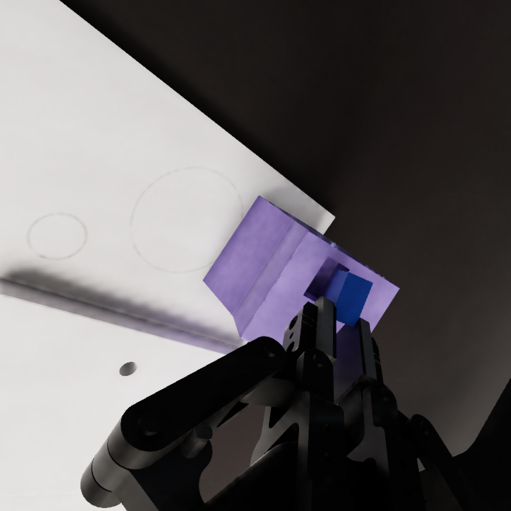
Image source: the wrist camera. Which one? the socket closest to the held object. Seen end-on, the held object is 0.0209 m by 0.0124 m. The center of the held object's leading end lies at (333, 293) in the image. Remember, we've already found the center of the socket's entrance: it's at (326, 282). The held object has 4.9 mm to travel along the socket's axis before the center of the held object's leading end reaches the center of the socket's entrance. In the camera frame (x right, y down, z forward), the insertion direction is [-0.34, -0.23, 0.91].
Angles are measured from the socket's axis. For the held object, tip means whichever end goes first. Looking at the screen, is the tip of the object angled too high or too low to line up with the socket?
Too low
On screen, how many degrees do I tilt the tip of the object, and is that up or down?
12°, up
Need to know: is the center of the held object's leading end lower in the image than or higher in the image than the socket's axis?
Lower
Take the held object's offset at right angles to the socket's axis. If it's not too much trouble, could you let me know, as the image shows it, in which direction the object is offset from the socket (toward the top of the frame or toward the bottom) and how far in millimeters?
Toward the bottom of the frame, 4 mm
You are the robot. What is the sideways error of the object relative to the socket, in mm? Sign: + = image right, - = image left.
+2 mm
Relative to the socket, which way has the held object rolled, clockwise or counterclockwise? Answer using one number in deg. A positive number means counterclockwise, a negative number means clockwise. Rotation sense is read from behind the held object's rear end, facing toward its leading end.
7
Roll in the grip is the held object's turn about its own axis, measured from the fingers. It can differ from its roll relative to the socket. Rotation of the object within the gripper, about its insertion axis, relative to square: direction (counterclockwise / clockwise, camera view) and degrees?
counterclockwise, 7°
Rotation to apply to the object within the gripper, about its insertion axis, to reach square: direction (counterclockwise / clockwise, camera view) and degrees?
clockwise, 7°
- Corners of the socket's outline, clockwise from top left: (327, 256), (350, 269), (325, 307), (302, 295)
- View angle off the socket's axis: 26°
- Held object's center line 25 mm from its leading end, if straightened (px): (352, 311)
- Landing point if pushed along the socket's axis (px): (329, 290)
